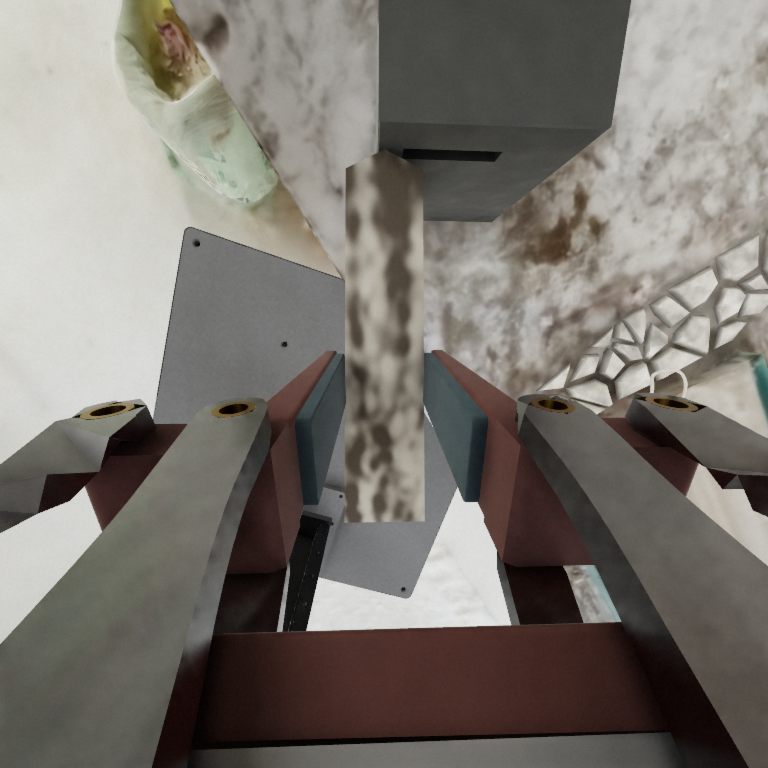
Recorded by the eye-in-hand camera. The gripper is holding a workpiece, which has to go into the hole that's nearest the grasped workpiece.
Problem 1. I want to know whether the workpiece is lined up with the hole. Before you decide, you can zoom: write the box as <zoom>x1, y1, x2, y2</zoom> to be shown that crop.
<zoom>180, 90, 590, 500</zoom>
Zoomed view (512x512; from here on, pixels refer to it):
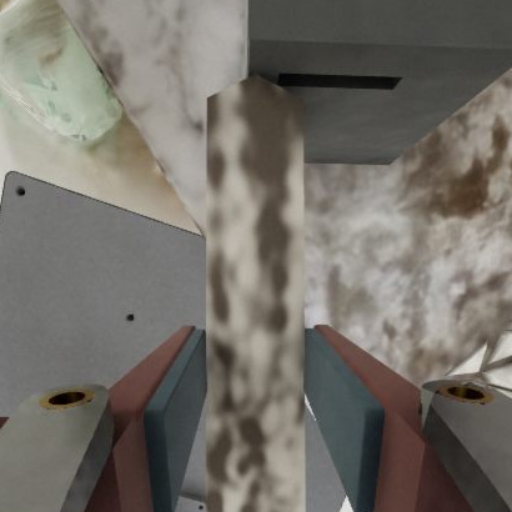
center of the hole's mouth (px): [338, 81]
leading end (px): [255, 75]
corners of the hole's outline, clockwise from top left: [279, 73], [402, 77], [393, 89], [276, 85]
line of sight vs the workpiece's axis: 68.8°
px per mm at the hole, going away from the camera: 2.2
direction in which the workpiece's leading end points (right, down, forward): [0.00, -0.95, -0.30]

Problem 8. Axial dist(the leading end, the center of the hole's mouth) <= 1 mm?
yes
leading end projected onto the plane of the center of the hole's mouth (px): [255, 74]

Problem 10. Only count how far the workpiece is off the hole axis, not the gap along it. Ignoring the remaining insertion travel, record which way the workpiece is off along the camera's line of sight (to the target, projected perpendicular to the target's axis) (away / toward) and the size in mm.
Toward, 4.8 mm

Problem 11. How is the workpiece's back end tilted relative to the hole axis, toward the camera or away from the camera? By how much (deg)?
away, 4.7°

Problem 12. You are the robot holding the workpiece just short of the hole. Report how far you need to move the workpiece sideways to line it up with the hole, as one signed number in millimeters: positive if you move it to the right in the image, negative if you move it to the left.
+20.7 mm

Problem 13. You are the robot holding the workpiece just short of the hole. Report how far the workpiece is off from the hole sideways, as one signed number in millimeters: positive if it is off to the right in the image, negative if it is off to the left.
-20.7 mm
